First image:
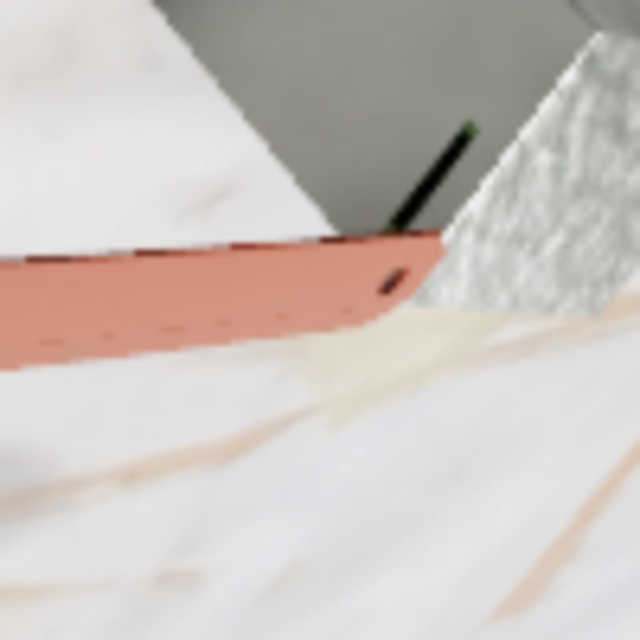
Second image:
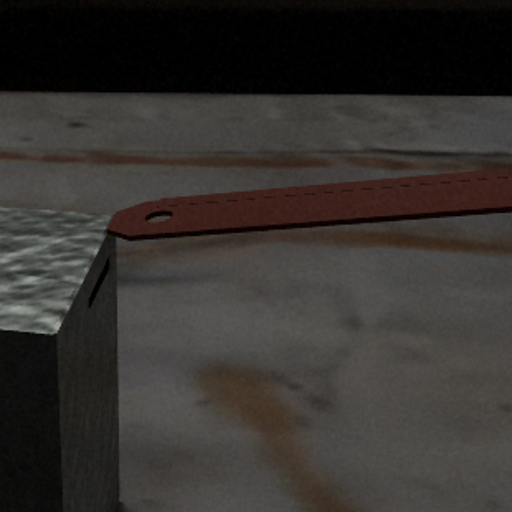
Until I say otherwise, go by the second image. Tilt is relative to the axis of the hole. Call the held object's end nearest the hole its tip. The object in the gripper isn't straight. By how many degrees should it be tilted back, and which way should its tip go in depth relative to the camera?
6°, tip toward the camera
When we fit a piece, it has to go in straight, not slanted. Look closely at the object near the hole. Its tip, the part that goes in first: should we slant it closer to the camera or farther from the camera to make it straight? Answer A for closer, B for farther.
A
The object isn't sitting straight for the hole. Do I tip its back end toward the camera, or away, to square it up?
Away
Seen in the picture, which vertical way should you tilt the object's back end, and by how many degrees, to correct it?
Down, 8°
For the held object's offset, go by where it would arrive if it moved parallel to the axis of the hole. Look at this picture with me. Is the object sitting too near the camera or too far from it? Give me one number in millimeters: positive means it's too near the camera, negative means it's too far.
-2.8 mm
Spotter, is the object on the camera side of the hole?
No
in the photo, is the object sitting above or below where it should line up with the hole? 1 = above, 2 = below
1
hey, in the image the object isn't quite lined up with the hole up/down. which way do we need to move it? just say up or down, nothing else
down
